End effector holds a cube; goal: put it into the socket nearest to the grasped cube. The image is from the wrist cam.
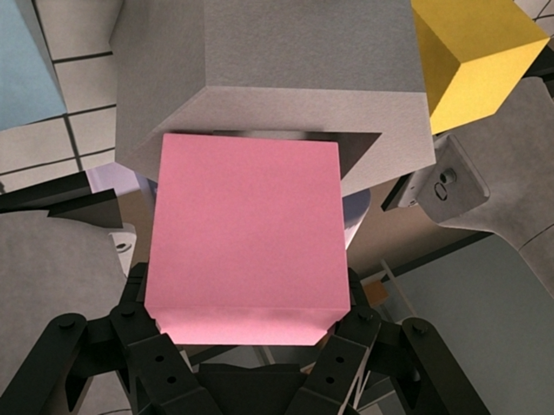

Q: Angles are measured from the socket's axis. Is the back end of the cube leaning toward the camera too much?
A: Yes
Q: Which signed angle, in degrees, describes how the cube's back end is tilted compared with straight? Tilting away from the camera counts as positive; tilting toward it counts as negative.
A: -9.6°
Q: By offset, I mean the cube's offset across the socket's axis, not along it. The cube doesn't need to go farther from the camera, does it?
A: Yes, it does.
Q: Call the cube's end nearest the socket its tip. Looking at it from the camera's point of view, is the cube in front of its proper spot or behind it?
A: front
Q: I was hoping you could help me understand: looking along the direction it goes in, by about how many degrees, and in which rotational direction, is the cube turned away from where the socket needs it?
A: 3.0° counterclockwise
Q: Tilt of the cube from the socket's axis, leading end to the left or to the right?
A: Right
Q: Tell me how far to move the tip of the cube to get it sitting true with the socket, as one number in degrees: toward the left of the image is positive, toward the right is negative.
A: 3.0°
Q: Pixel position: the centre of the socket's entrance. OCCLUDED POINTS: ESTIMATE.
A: (285, 163)
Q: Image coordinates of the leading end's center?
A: (247, 179)
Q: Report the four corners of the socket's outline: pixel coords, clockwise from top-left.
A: (213, 129), (383, 132), (335, 187), (208, 187)
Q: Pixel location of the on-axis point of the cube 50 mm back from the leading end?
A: (245, 283)
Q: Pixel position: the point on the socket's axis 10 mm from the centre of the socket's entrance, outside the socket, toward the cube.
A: (286, 182)
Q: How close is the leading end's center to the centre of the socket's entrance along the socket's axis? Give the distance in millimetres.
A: 10 mm
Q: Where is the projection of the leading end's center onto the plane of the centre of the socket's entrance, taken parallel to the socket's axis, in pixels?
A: (246, 159)
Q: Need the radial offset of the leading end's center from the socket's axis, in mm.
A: 20 mm
